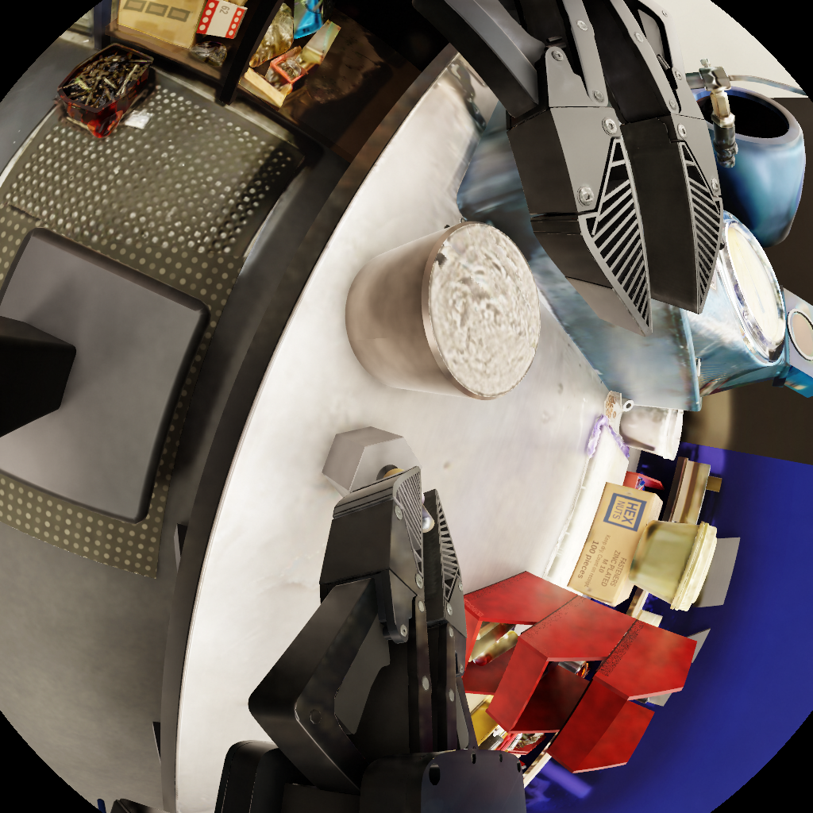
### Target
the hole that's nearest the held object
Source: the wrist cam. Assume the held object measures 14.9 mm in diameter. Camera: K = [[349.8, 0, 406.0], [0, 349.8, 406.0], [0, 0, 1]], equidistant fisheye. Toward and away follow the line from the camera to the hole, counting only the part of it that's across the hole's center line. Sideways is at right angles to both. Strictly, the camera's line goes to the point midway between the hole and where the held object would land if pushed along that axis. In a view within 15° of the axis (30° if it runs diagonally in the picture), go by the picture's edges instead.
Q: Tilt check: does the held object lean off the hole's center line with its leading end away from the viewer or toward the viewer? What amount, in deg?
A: 10° away
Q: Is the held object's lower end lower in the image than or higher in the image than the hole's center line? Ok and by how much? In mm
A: 0.5 mm higher
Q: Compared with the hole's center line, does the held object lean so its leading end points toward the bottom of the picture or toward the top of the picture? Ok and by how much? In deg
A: 16° up
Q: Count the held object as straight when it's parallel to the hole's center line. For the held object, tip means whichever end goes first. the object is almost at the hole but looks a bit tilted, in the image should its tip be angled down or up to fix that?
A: its tip should be angled down.
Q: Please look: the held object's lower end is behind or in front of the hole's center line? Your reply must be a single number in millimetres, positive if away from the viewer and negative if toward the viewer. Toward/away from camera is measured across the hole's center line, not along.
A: 0.2
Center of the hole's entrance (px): (388, 478)
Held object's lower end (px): (395, 481)
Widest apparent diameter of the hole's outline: 29 px
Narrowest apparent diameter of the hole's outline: 23 px
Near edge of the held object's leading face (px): (384, 475)
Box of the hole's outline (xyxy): [376, 464, 400, 492]
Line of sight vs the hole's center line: 39°
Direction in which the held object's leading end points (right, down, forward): [-0.34, -0.27, 0.90]
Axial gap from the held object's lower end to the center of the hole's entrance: 6.2 mm
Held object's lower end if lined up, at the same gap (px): (395, 481)
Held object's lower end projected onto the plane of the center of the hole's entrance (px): (389, 477)
